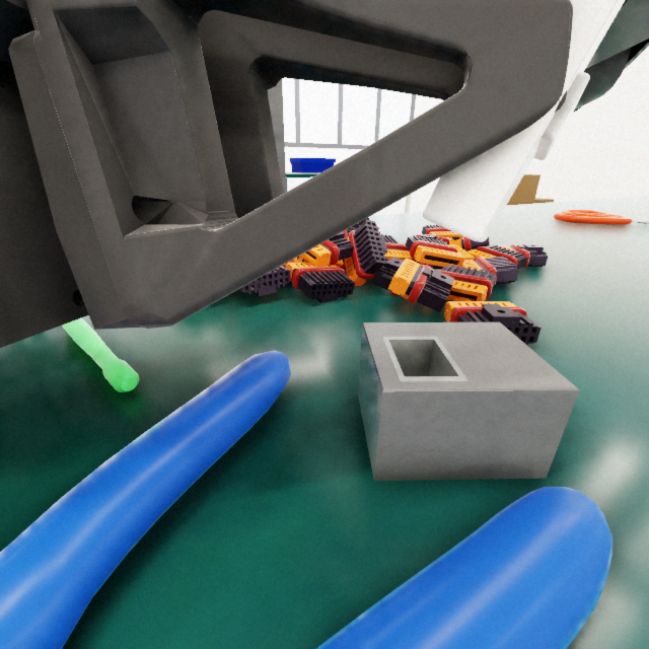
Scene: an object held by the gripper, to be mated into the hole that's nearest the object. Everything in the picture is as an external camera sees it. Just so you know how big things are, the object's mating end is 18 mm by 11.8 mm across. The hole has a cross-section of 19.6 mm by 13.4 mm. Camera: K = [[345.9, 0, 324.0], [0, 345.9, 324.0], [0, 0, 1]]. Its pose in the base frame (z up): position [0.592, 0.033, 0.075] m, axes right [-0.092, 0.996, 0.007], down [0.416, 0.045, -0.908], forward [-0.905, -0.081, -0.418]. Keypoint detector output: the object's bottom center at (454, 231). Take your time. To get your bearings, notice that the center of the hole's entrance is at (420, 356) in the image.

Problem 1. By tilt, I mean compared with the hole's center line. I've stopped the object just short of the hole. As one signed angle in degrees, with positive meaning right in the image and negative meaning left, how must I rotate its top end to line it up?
-20°

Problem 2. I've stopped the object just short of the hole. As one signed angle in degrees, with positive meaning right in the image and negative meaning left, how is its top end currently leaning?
20°

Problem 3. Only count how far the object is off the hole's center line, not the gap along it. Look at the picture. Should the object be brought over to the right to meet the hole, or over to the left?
left

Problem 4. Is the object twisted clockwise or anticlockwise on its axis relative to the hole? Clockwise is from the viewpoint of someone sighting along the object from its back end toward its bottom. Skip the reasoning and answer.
Clockwise

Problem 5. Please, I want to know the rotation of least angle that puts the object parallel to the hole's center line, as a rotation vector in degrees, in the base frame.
[21, 2, 0]

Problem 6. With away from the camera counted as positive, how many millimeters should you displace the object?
6.4 mm

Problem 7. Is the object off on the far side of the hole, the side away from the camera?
No

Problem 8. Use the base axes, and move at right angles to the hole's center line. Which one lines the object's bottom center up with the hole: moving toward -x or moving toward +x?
-x

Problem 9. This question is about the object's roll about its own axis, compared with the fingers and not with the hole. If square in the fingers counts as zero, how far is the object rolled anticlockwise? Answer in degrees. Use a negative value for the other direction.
-16

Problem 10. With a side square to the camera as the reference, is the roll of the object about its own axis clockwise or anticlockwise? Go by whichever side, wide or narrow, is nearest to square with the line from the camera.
Clockwise

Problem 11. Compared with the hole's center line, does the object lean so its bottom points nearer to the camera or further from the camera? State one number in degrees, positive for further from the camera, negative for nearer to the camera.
-7

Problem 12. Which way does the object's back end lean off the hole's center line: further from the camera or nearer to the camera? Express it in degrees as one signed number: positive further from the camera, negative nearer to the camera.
7

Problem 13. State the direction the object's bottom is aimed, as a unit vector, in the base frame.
[0.03, -0.36, -0.93]
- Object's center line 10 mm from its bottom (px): (480, 183)
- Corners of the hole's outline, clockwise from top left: (388, 339), (434, 339), (459, 376), (404, 376)
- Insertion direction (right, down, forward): [-0.01, 0.91, 0.42]
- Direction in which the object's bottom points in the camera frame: [-0.36, 0.85, 0.39]
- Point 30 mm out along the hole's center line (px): (436, 243)

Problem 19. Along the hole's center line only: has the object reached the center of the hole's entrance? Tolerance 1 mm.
No
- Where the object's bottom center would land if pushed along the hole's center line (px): (432, 370)
